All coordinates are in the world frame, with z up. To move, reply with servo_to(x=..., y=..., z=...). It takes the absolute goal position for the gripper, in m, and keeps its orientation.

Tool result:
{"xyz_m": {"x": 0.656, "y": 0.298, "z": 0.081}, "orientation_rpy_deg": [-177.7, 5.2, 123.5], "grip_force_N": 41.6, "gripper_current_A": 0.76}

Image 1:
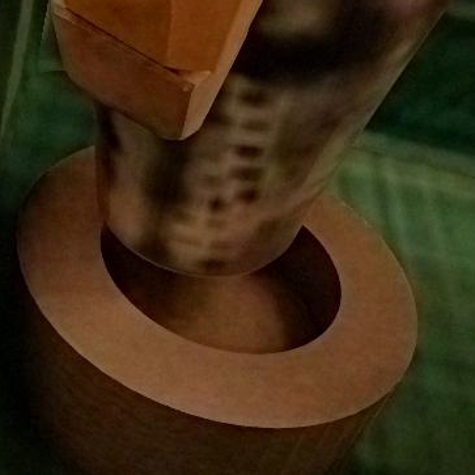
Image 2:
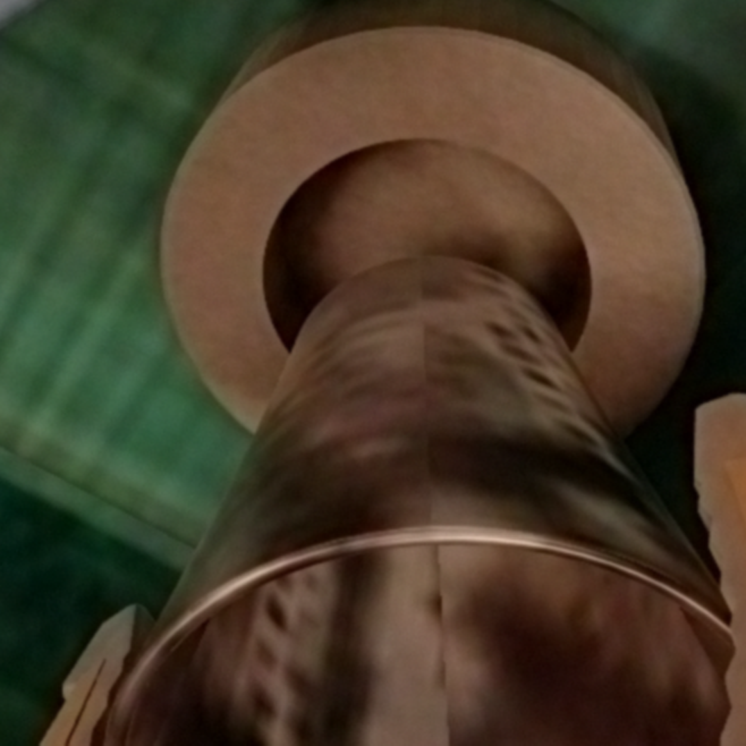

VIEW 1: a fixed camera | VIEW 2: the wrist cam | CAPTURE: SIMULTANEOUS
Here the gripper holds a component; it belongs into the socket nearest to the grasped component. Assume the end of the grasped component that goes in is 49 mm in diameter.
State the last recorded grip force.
41.6 N
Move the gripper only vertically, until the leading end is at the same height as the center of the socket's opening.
servo_to(x=0.656, y=0.298, z=0.077)
